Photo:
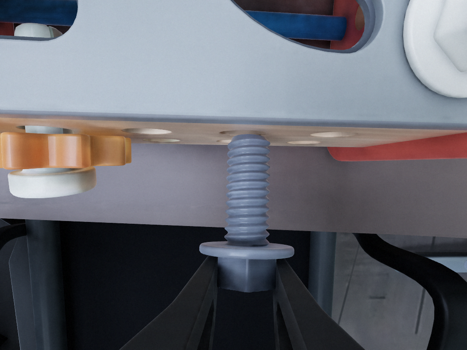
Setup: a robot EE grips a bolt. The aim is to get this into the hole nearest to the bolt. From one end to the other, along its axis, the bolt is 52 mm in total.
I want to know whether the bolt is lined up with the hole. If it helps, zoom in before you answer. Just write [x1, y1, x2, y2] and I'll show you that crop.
[130, 100, 340, 310]
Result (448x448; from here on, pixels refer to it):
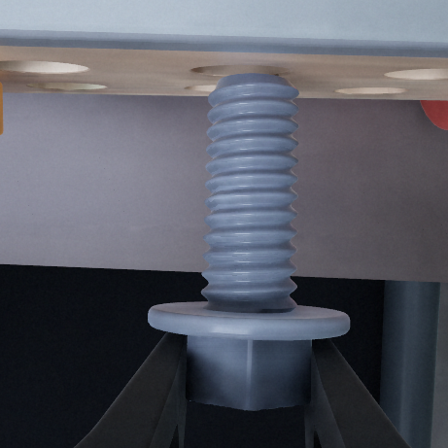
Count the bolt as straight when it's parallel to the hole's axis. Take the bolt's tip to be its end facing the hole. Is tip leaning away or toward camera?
away
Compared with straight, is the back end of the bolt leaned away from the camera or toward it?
Toward the camera
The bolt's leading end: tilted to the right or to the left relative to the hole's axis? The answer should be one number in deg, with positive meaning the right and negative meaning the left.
0.9
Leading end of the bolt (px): (256, 83)
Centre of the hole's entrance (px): (240, 70)
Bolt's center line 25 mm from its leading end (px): (253, 227)
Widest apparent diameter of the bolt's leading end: 82 px
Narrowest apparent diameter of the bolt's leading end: 23 px
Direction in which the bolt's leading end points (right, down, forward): [0.03, -0.99, 0.15]
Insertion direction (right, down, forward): [0.01, -1.00, -0.02]
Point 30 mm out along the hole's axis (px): (238, 242)
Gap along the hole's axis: 2.2 mm
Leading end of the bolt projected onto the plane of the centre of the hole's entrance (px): (256, 70)
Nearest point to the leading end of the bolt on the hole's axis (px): (240, 83)
